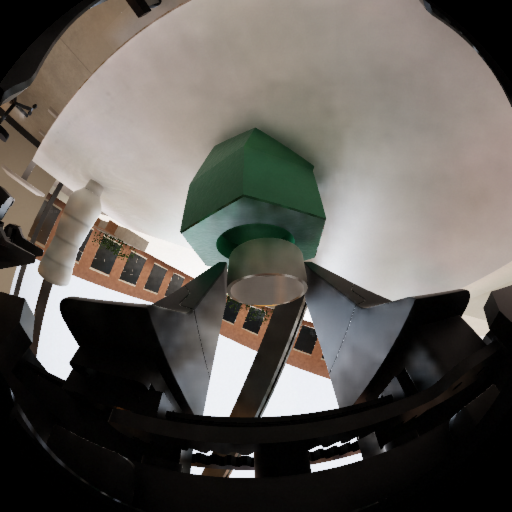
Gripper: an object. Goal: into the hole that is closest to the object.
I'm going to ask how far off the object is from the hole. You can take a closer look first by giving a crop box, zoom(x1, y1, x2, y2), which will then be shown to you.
zoom(200, 180, 360, 340)
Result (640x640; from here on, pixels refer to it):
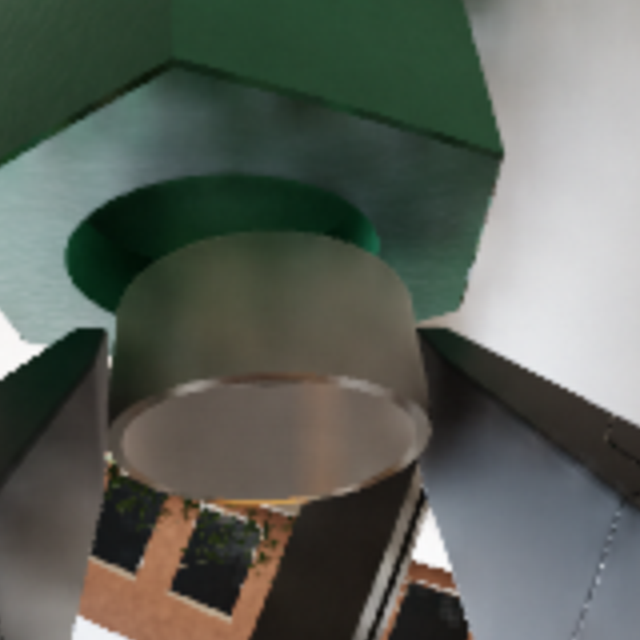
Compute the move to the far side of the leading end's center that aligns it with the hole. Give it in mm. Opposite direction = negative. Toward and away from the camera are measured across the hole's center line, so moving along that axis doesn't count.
-4
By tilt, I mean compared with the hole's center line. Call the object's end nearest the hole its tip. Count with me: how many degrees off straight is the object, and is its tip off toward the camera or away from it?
6 degrees, away from the camera.
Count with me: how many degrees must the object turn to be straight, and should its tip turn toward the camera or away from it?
6 degrees, toward the camera.
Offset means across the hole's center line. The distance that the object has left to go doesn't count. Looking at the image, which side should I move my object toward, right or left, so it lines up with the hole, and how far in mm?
Left, 5 mm
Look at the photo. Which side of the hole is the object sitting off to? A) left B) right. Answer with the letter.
B
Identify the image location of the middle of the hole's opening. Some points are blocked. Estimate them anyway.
(222, 266)
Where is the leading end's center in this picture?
(264, 312)
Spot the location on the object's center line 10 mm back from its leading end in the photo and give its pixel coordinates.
(267, 380)
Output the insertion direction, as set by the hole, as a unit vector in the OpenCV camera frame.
[-0.03, -0.89, 0.45]
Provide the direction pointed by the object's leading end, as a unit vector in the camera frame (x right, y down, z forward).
[0.00, -0.84, 0.54]
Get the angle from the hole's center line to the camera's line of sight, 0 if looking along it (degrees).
61
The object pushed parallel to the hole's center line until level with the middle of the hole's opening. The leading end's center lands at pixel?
(263, 279)
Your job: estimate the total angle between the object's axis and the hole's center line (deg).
6
